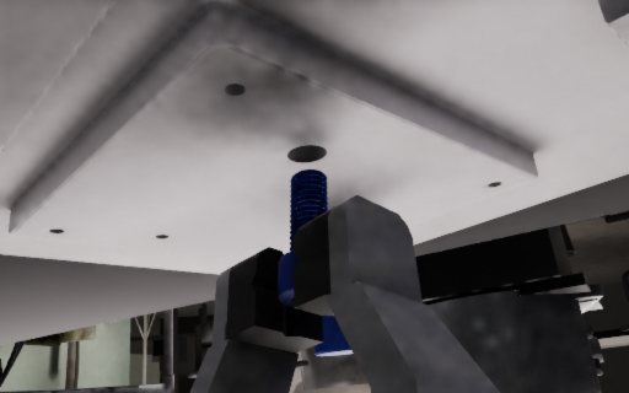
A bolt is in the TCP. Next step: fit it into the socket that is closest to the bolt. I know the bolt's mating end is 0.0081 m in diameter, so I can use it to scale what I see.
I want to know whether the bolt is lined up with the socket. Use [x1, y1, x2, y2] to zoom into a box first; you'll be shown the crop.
[210, 120, 370, 280]
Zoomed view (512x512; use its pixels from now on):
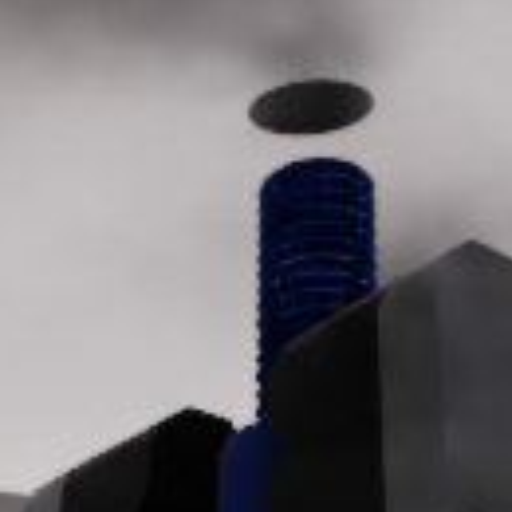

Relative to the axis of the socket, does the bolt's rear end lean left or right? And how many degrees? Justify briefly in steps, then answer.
Leading end at (316, 186)
10 mm back along its center line: (317, 311)
If it were straight, that would be at (330, 322)
The difference has a component of 11.2 px left
At about 14.88 px/mm, that's 11.2 / 14.88 = 0.8 mm
Its rear end leans asin(0.8 / 10) = 5° that way, so its leading end points right
Answer: 5° left

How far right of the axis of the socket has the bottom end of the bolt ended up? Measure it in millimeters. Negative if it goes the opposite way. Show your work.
Leading end at (316, 186), socket at (311, 109)
Gap along the axis ≈ 6.7 mm
Pushed straight in, it lands at (307, 99)
Its miss has a component of 2.5 px left
Scale that way ≈ 13.96 px/mm
Offset = 2.5 / 13.96 = 0.2 mm
Answer: -0.2

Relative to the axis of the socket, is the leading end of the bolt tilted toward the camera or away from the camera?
Away

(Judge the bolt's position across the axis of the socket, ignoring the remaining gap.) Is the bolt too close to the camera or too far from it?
Too close

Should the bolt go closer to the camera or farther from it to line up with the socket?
Farther

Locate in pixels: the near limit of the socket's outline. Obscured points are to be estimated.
(308, 82)

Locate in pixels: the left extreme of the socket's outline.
(249, 116)

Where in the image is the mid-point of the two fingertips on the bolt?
(311, 380)

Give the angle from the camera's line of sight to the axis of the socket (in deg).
65

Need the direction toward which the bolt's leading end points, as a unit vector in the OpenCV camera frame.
[-0.01, -0.85, 0.52]
